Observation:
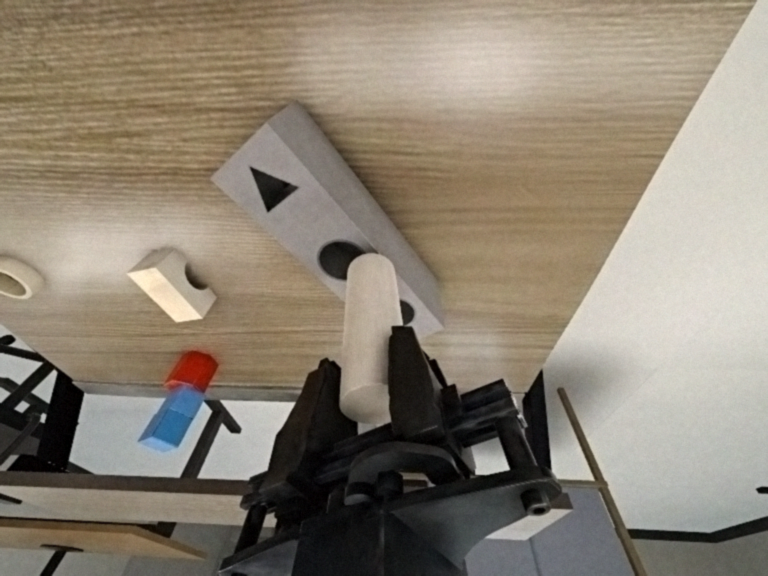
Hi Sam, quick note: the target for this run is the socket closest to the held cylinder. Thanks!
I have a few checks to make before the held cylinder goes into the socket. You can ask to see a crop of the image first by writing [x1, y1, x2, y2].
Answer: [240, 230, 480, 470]
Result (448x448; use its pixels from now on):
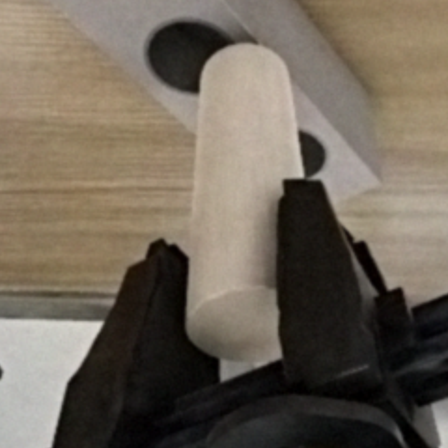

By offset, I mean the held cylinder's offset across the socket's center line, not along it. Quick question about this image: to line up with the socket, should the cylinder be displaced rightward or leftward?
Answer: It should be displaced leftward.

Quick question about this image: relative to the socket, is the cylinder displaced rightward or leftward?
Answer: It's displaced rightward.

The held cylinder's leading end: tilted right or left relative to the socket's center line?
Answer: left

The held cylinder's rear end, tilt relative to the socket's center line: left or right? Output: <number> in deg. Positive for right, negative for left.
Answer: +5

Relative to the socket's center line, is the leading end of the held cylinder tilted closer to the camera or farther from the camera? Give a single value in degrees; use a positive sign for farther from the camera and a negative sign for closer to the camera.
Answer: +4

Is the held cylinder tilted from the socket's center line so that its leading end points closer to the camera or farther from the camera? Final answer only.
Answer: farther
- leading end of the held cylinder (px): (245, 80)
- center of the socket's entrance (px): (191, 59)
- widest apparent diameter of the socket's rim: 89 px
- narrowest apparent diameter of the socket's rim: 69 px
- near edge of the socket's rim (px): (197, 22)
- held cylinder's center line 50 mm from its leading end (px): (248, 188)
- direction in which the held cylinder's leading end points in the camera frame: [-0.05, -0.62, 0.78]
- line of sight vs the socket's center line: 38°
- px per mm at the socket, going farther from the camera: 2.3
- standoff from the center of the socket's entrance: 8.7 mm
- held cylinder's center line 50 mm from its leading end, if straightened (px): (231, 195)
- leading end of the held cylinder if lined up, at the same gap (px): (188, 74)
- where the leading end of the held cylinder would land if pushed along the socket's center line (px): (247, 64)
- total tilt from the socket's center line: 6°
